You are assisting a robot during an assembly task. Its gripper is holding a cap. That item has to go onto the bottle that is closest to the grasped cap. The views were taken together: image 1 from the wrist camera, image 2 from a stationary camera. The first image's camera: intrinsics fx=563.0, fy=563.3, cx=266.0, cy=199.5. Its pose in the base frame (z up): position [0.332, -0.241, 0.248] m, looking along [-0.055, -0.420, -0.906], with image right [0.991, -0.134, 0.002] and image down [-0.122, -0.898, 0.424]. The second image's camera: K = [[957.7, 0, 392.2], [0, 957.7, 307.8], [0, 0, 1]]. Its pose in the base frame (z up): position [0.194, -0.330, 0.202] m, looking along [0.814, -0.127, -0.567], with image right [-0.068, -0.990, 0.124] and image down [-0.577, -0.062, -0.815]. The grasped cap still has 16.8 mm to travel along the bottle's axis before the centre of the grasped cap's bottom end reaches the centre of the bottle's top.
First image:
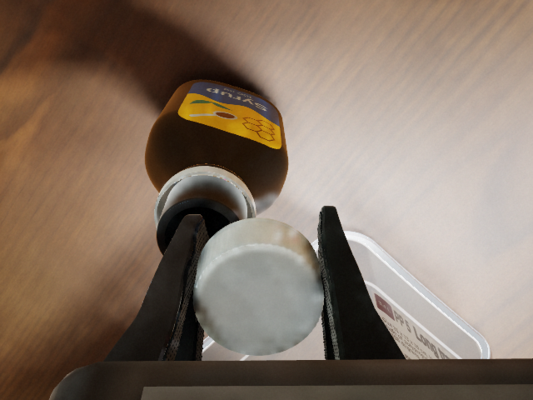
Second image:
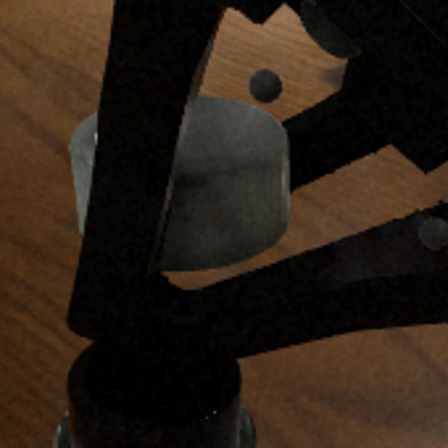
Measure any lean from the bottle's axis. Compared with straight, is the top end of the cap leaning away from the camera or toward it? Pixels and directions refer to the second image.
Away
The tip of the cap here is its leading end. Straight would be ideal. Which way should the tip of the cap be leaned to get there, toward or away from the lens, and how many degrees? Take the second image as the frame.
Away from the lens, 2°
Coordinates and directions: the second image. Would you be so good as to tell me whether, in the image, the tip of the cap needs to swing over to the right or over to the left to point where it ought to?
It needs to swing 4° over to the left.
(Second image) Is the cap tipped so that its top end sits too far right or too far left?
left
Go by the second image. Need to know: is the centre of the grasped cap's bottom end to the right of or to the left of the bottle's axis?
right
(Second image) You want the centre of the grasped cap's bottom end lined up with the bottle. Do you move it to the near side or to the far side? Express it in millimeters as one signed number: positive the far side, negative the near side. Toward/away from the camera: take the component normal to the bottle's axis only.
-15.5
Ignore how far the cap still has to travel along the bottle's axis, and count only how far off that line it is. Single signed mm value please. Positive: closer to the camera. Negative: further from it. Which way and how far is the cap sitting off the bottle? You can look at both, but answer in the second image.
-15.5
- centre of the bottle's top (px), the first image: x=200, y=239
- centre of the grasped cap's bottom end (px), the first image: x=258, y=273
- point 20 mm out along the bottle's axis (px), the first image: x=191, y=279
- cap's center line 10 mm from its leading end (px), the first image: x=258, y=294
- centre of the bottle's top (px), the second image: x=155, y=373
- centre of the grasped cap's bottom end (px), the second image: x=186, y=218
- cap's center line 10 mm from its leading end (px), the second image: x=182, y=156
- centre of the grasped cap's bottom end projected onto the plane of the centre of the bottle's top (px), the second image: x=186, y=310
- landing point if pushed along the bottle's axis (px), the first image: x=259, y=240
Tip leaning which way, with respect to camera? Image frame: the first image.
Away from the camera.
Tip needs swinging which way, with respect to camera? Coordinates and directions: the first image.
Toward the camera.
